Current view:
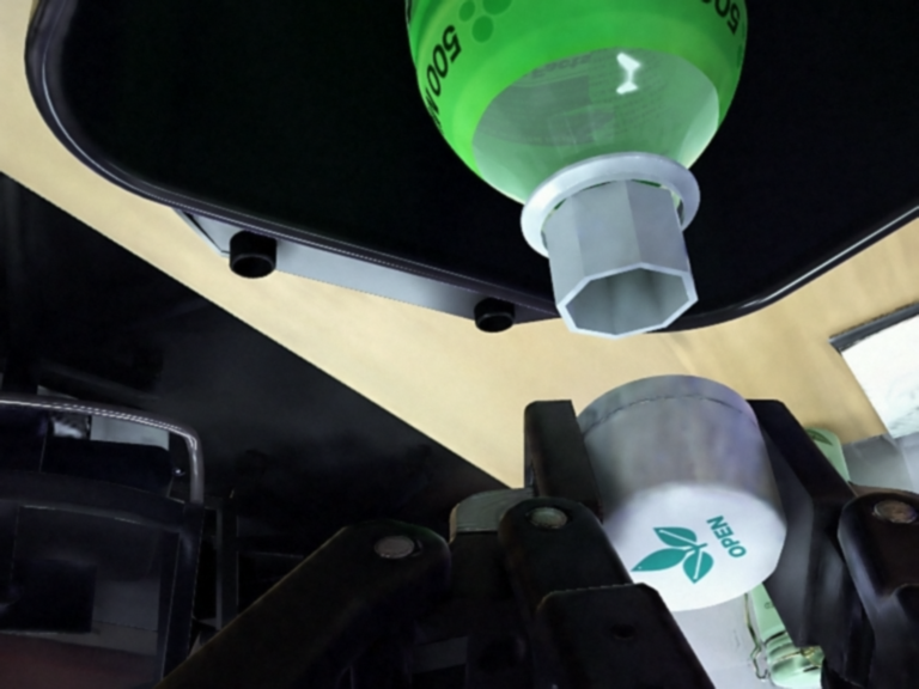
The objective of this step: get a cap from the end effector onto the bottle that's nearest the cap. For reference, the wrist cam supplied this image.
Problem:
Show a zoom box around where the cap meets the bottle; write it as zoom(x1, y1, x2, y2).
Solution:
zoom(310, 159, 840, 689)
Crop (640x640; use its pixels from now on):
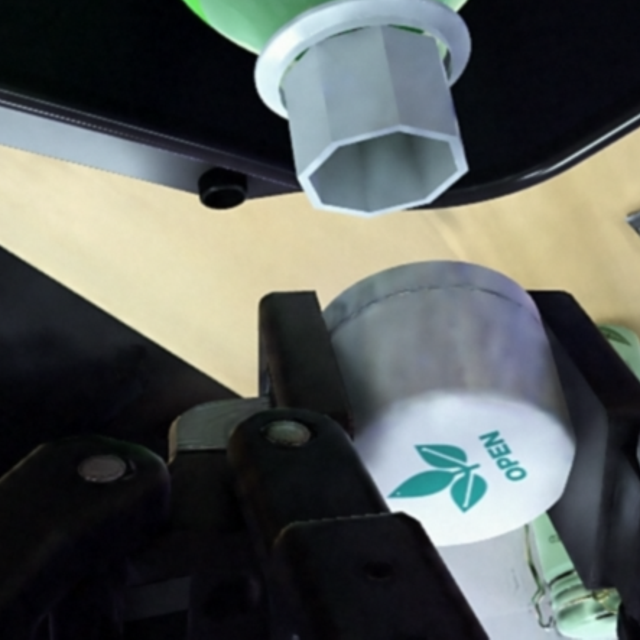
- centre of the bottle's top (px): (383, 174)
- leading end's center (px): (422, 343)
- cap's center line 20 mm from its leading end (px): (449, 470)
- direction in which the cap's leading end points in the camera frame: [-0.01, -0.66, 0.75]
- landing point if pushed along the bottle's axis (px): (385, 155)
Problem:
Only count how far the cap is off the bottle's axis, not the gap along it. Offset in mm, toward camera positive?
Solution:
5.0 mm
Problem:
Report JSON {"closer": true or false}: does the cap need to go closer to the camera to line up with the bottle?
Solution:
{"closer": false}
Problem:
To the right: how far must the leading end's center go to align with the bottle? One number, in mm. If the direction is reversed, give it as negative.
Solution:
-0.8
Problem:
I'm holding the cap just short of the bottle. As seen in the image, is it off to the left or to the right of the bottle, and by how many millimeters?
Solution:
To the right, 0.8 mm
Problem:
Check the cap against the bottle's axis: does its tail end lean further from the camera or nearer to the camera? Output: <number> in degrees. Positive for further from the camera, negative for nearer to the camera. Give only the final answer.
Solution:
-19
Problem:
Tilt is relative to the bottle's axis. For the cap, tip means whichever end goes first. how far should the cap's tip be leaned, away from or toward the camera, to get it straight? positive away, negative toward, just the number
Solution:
-19°
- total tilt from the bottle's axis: 19°
